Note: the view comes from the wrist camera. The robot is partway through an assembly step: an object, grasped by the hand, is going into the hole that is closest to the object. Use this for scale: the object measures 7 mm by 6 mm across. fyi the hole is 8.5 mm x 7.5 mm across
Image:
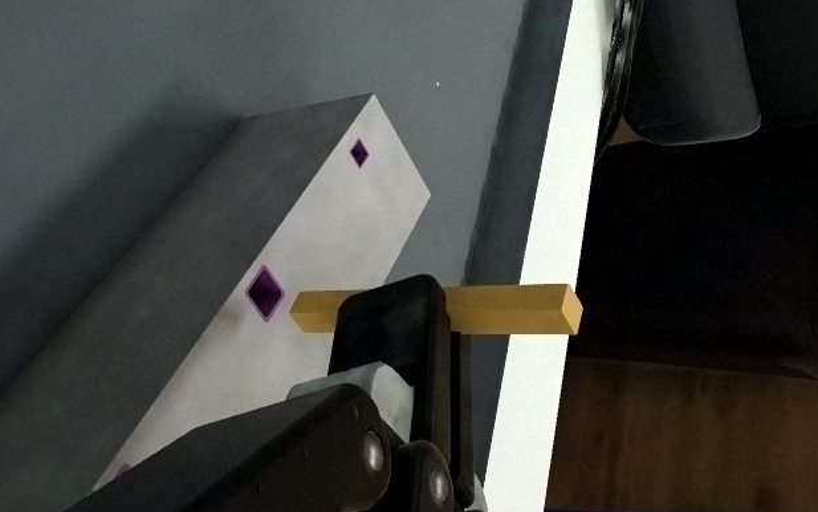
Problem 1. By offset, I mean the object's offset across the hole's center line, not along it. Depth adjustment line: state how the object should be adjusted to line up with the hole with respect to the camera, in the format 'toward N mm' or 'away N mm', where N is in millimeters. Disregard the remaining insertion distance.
away 1.6 mm
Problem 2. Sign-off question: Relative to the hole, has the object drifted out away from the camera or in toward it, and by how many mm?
In toward the camera, 1.6 mm
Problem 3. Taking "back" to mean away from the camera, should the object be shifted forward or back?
back
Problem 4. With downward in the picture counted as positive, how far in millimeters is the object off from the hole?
+4.1 mm
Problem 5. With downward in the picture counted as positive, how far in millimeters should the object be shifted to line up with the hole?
-4.1 mm
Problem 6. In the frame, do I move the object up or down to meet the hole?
up
